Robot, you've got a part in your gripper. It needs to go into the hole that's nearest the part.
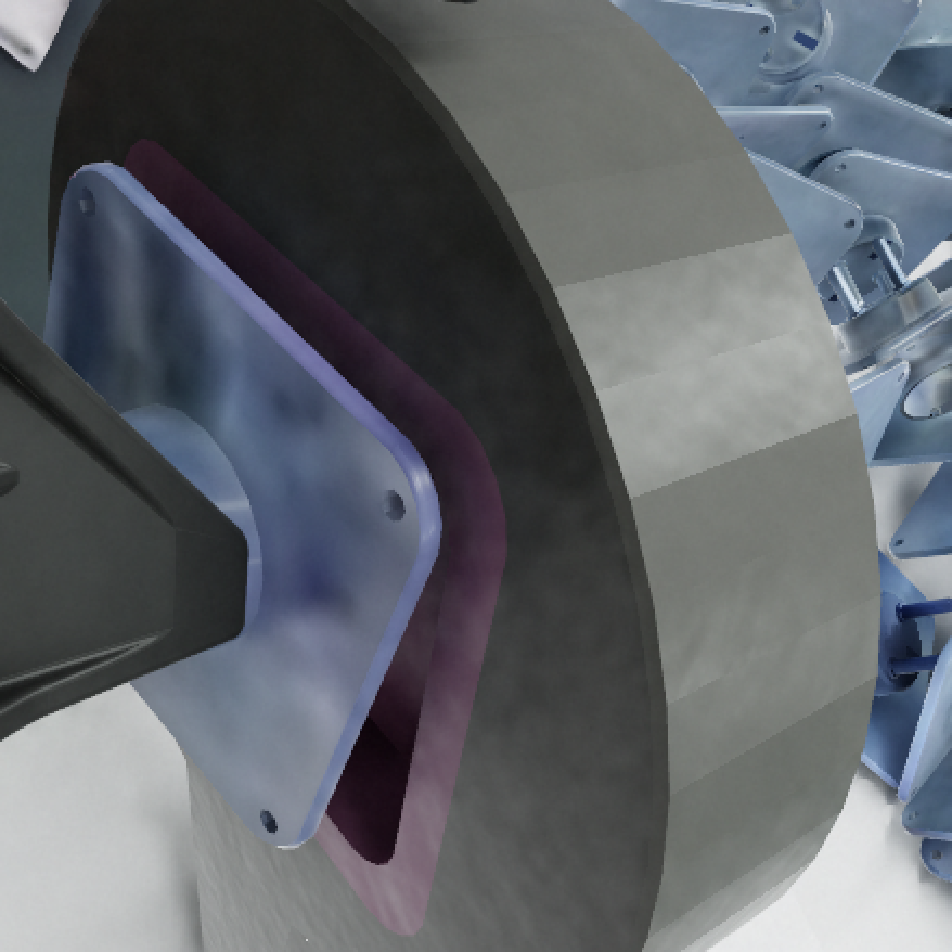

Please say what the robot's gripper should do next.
Swing the part's back end 10.1° away from the camera, pivoting on its leading end. Twist it 8.0° counterclockwise, as seen from its back end. Shift the part 6.1 mm down in the image and 6.6 mm away from the camera. Then slide it straight in.
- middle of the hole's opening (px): (269, 550)
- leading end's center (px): (204, 520)
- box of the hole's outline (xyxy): [147, 193, 462, 892]
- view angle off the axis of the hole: 66.2°
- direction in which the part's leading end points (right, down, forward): [0.66, -0.30, 0.69]
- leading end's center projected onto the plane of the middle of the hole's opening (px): (275, 498)
